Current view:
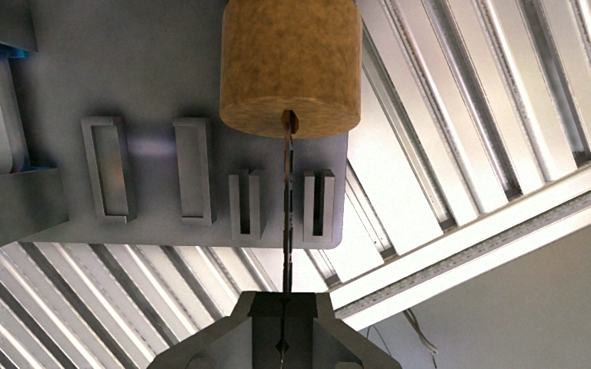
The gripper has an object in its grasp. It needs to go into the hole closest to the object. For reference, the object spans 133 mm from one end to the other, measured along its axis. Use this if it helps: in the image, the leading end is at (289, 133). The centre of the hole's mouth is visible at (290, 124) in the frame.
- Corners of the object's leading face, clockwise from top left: (285, 121), (289, 121), (292, 141), (289, 141)
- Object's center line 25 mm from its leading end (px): (288, 195)
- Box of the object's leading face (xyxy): [285, 121, 292, 141]
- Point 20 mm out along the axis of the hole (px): (289, 175)
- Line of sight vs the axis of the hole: 74 degrees
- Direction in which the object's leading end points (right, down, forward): [0.01, -1.00, 0.05]
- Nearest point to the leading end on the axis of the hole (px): (290, 131)
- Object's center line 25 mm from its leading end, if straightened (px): (288, 195)
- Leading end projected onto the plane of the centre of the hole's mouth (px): (290, 125)
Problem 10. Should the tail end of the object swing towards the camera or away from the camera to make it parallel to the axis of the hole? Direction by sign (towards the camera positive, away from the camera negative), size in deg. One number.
-1
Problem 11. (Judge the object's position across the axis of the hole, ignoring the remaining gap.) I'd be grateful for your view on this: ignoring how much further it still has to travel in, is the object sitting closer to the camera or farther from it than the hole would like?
farther
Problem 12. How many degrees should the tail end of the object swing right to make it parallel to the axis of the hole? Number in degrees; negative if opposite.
-1
